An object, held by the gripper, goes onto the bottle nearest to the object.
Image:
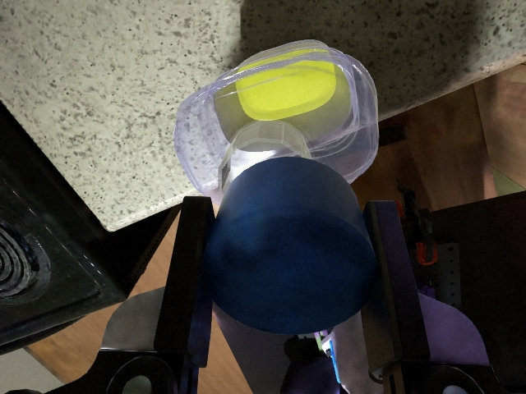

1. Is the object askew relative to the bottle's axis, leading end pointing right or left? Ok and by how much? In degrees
0 degrees
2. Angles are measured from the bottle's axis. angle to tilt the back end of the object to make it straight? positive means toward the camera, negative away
+4°
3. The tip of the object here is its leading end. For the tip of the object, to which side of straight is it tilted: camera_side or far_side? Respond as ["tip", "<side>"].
["tip", "camera_side"]
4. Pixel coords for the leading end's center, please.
[288, 217]
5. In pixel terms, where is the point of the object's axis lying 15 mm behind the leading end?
[288, 249]
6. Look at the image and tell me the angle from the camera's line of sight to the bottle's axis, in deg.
26
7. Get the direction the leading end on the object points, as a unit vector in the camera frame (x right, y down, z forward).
[0.07, -0.53, 0.84]
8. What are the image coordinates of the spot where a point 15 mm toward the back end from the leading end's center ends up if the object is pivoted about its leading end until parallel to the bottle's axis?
[288, 246]
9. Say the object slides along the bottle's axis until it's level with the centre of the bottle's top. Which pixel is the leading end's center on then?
[288, 185]
